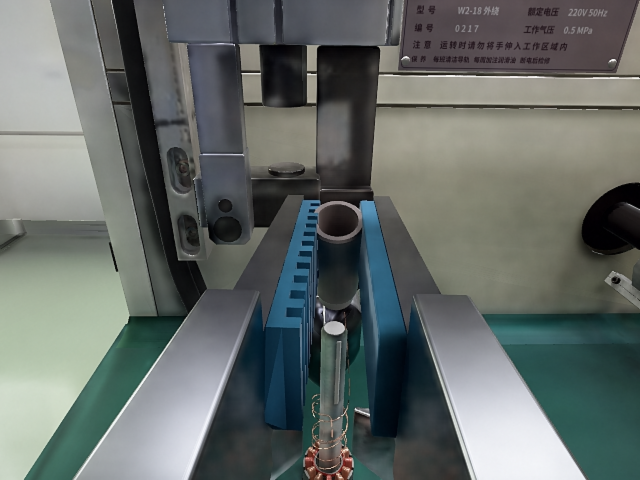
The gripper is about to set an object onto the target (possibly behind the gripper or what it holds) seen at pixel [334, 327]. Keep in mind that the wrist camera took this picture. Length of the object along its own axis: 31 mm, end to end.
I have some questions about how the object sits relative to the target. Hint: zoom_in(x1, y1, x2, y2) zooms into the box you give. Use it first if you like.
zoom_in(240, 180, 450, 390)
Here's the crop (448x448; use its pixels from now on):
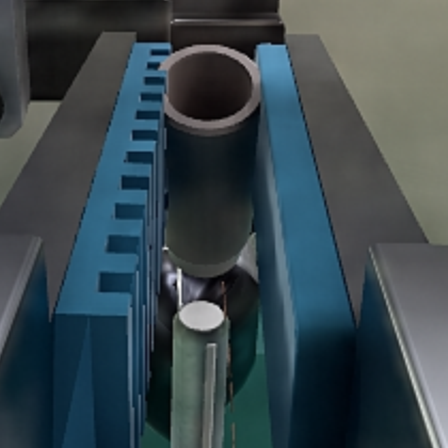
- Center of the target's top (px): x=201, y=315
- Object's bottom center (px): x=204, y=243
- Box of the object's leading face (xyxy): [166, 210, 242, 278]
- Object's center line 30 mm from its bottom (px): x=207, y=88
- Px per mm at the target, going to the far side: 4.9
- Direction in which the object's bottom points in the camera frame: [0.02, 0.60, 0.80]
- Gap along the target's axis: 13 mm
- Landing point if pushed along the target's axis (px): x=201, y=324
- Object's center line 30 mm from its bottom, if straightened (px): x=213, y=9
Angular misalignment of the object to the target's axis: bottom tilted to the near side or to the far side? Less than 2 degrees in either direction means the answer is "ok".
Far side
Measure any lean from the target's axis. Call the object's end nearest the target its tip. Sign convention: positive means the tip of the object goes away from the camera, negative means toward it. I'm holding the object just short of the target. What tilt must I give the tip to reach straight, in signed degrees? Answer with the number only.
-26.9
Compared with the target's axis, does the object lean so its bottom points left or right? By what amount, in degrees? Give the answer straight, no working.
Right, 0.5 degrees
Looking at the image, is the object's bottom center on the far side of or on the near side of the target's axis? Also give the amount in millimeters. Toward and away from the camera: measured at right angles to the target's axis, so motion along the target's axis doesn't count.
Near side, 2 mm
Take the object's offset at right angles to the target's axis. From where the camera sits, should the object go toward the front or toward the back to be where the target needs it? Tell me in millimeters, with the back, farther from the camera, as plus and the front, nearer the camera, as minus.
+2 mm
